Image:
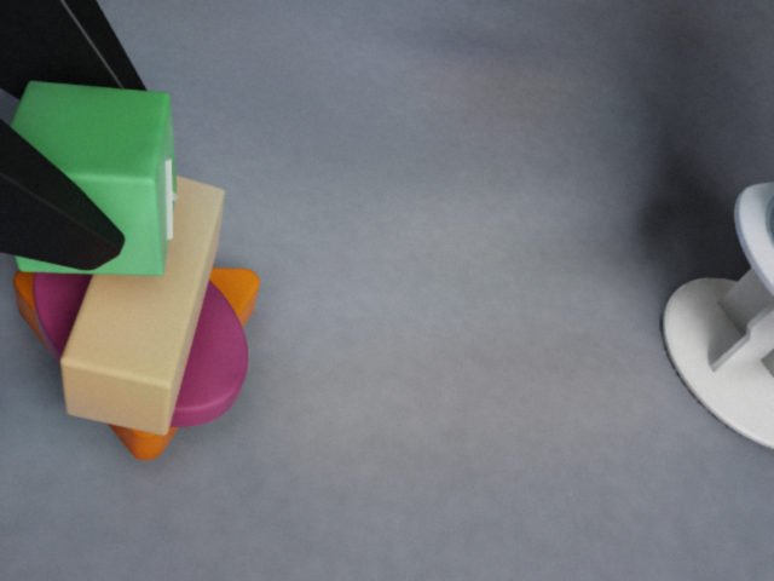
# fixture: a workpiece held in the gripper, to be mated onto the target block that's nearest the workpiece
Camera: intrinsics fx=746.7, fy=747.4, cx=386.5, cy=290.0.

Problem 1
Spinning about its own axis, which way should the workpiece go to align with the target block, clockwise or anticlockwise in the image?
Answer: It should go clockwise.
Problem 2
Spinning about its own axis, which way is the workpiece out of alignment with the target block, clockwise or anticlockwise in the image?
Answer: It's out anticlockwise.
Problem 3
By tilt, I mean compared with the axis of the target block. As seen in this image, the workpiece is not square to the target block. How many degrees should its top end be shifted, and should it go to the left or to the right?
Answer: 6 degrees, to the right
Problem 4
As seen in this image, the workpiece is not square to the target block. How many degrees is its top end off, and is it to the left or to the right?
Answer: 6 degrees, to the left
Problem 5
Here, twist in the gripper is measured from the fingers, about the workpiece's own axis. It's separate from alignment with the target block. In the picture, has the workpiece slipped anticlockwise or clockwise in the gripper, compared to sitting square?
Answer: anticlockwise
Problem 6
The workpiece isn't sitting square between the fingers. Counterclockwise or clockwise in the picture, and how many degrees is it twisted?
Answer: Counterclockwise, 8°
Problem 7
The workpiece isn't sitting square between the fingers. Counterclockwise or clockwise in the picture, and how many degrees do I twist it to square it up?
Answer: Clockwise, 8°
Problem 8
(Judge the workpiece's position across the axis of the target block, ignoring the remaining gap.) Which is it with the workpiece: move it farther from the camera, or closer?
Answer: Move it closer to the camera, 6.4 mm.
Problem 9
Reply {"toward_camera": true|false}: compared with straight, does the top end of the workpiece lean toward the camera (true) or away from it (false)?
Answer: {"toward_camera": false}
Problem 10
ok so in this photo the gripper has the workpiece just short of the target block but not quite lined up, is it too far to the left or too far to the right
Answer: too far to the left
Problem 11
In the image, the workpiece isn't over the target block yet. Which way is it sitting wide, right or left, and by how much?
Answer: Left, 9.8 mm
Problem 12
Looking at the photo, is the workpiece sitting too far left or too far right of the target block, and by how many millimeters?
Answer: Too far left, 9.8 mm
